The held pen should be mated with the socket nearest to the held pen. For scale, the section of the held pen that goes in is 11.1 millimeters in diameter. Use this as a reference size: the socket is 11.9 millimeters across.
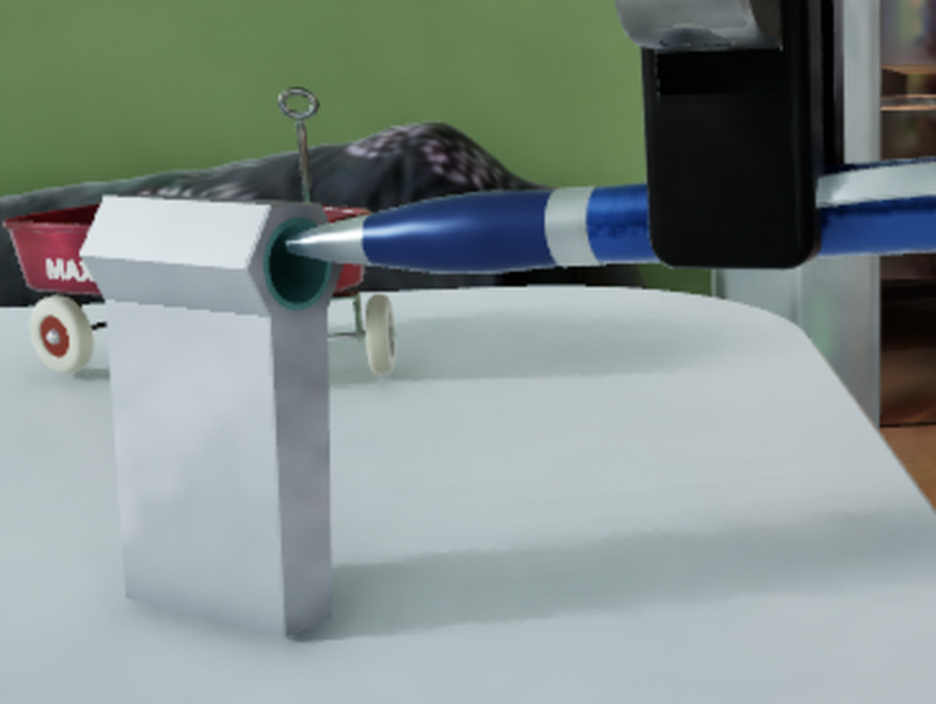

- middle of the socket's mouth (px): [298, 264]
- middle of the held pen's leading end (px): [290, 245]
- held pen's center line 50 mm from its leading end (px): [595, 225]
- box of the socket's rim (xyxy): [268, 224, 326, 303]
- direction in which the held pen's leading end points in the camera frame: [-0.94, 0.02, 0.35]
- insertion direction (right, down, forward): [-0.88, -0.10, 0.47]
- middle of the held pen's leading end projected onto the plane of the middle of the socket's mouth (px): [288, 245]
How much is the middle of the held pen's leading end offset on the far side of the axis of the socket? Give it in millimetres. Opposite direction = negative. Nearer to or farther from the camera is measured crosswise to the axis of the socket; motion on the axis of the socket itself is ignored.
-2.3
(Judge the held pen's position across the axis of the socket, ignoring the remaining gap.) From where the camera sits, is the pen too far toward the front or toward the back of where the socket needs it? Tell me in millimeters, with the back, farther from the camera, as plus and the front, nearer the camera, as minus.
-2.3 mm
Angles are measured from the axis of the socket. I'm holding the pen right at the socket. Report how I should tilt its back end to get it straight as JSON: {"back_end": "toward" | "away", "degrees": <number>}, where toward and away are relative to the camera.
{"back_end": "toward", "degrees": 7}
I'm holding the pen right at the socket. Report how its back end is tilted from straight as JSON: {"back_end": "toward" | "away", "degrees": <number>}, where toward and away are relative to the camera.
{"back_end": "away", "degrees": 7}
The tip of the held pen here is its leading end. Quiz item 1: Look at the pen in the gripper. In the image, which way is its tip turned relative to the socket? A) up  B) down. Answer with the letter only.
B
